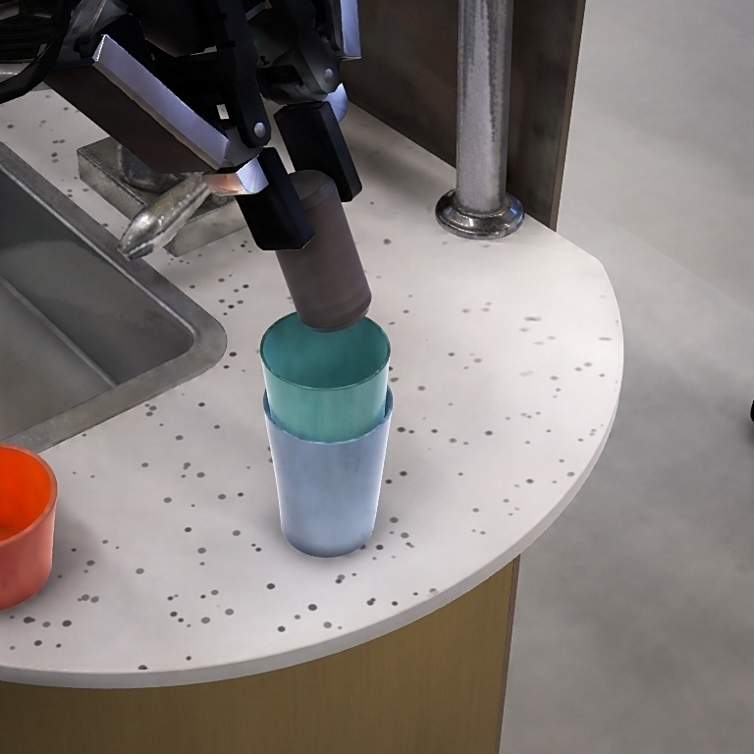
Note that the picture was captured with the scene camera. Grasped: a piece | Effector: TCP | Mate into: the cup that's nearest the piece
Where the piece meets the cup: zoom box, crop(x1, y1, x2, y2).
crop(190, 200, 430, 440)
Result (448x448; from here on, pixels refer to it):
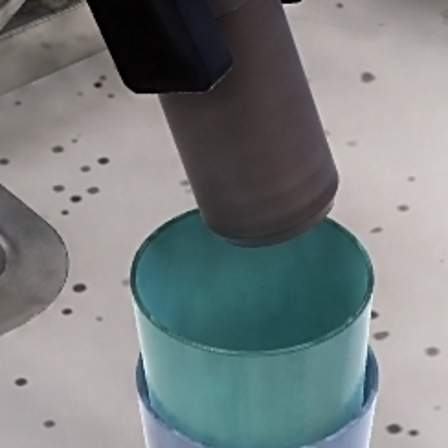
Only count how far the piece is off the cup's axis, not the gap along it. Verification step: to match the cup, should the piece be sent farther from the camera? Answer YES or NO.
NO
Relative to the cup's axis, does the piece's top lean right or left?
Left
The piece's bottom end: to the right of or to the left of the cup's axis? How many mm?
5 mm right
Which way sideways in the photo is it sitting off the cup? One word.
right
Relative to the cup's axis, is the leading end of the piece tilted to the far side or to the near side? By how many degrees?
6° to the near side
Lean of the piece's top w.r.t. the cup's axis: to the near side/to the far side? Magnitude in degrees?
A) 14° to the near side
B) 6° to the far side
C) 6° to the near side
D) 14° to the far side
B
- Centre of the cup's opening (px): (252, 276)
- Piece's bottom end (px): (276, 212)
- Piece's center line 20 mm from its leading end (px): (246, 127)
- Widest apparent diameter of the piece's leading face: 127 px
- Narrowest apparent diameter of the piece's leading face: 63 px
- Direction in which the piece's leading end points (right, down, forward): [0.27, 0.80, 0.54]
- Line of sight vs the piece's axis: 60°
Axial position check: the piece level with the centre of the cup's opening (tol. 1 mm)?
No
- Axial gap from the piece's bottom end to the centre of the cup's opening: 10 mm
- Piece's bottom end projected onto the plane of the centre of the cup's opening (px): (276, 251)
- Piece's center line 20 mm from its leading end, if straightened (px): (275, 129)
